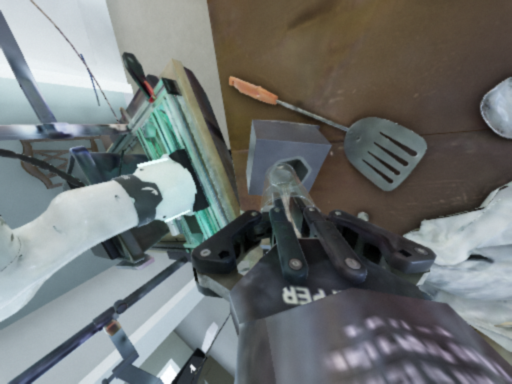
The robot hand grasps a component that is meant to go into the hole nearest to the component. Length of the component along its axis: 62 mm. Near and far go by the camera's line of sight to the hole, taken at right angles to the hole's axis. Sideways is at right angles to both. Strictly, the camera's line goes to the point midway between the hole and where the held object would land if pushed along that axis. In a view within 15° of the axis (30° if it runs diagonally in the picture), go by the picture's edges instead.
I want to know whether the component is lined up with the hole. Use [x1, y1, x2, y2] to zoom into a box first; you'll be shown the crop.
[230, 130, 340, 240]
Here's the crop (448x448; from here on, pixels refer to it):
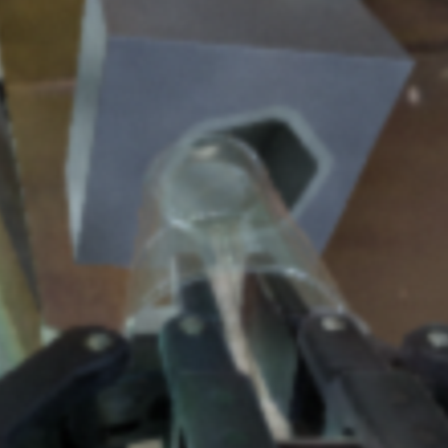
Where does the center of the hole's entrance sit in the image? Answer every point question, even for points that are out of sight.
(242, 182)
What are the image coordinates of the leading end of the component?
(203, 180)
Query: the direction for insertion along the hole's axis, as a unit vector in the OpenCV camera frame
[-0.10, -0.69, 0.72]
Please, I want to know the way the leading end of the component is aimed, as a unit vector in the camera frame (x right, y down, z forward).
[-0.01, -0.70, 0.71]
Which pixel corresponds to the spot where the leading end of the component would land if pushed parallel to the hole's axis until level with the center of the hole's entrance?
(201, 175)
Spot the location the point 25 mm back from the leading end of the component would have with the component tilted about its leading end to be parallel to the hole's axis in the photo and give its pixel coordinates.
(221, 236)
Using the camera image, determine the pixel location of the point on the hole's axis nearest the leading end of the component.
(245, 187)
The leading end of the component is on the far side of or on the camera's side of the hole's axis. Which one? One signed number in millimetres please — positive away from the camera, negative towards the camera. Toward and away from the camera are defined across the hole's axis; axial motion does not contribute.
-8.4
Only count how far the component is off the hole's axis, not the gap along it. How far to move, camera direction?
8.4 mm away from the camera.
